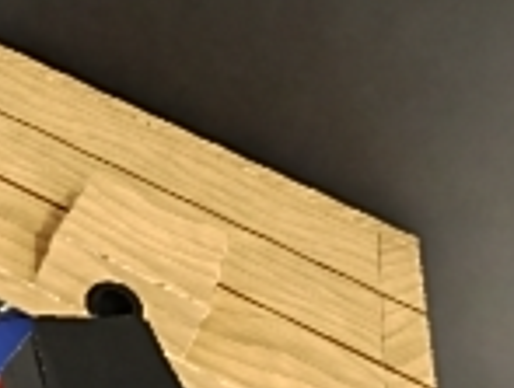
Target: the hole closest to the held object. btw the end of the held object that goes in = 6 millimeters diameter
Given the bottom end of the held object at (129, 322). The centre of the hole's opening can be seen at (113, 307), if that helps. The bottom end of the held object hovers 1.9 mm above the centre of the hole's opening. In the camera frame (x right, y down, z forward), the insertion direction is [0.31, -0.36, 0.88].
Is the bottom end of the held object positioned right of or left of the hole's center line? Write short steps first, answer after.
Leading end at (129, 322), hole at (113, 307)
Gap along the axis ≈ 1.9 mm
Pushed straight in, it lands at (131, 316)
Its miss has a component of 19.9 px right
Scale that way ≈ 5.65 px/mm
Offset = 19.9 / 5.65 = 3.5 mm
Answer: Right
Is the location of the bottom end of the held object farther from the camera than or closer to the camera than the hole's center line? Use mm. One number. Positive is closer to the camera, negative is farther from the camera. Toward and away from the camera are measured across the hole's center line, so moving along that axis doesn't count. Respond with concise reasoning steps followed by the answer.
Leading end at (129, 322), hole at (113, 307)
Gap along the axis ≈ 1.9 mm
Pushed straight in, it lands at (131, 316)
Its miss has a component of 0.6 px farther from the camera
Scale that way ≈ 4.47 px/mm
Offset = 0.6 / 4.47 = 0.1 mm
Answer: -0.1
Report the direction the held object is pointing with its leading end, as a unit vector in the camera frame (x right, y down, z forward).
[0.53, -0.23, 0.82]
